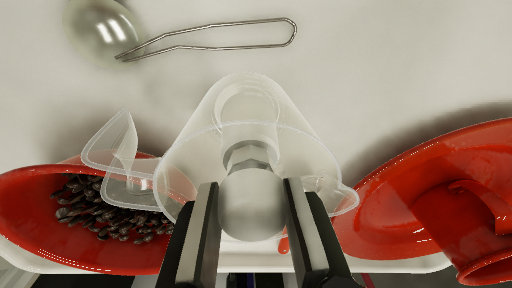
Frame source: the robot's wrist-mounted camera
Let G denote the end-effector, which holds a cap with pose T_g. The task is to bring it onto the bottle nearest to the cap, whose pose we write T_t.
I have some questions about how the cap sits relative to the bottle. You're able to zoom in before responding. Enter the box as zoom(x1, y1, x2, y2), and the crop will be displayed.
zoom(190, 120, 310, 240)
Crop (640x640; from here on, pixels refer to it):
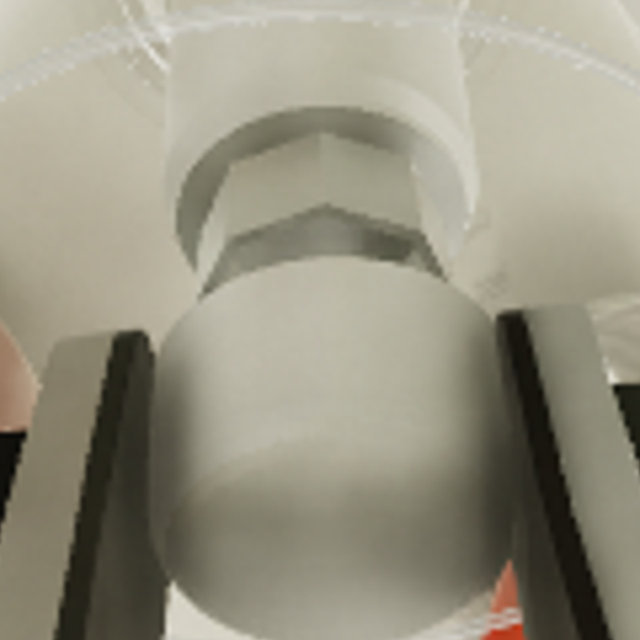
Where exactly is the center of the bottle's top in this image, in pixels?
(326, 303)
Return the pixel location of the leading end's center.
(333, 398)
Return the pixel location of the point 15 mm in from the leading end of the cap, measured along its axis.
(339, 551)
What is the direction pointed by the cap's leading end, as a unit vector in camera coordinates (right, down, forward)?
[-0.04, -0.54, 0.84]
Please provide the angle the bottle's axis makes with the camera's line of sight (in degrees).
47°
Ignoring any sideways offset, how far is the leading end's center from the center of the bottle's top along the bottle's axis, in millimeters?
14.2 mm
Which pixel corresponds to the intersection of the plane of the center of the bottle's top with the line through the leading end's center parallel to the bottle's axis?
(327, 282)
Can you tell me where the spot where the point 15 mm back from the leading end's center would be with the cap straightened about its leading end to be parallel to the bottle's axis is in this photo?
(341, 559)
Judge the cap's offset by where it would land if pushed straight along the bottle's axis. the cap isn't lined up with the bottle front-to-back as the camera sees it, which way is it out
forward, toward the camera
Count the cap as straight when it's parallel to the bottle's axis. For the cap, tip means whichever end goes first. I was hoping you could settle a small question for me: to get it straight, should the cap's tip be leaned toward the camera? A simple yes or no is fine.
Yes
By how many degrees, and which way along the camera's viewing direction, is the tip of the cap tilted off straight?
4° away from the camera
